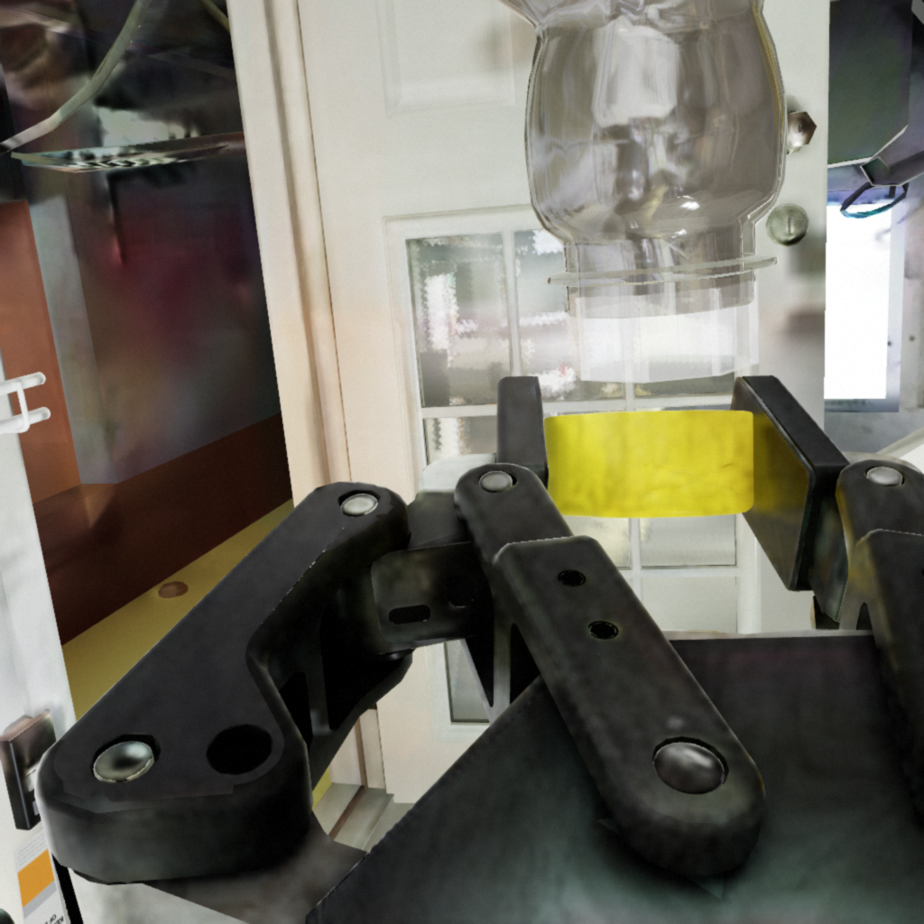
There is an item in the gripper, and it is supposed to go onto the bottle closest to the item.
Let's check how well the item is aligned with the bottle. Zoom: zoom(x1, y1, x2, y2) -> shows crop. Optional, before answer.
zoom(480, 250, 900, 670)
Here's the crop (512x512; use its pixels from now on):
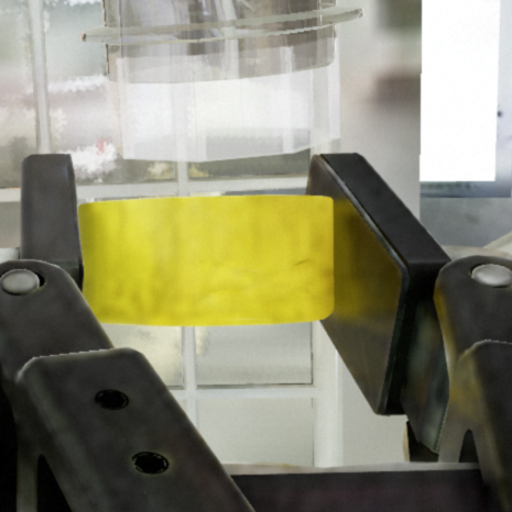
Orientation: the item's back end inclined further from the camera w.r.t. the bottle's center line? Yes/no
No
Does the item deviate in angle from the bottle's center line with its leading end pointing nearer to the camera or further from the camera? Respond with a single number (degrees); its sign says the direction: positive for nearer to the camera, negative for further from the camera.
-14
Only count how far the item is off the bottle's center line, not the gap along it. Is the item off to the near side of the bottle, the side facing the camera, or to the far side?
far
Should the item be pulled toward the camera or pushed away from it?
pulled
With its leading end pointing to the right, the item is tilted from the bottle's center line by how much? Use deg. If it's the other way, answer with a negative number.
1
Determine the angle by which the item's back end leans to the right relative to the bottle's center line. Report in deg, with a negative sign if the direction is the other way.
-1
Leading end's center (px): (202, 201)
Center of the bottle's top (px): (222, 143)
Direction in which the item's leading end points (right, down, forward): [-0.02, -1.00, -0.01]
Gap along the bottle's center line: 8.9 mm
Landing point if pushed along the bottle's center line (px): (200, 137)
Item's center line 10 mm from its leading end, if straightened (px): (205, 271)
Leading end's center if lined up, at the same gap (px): (224, 210)
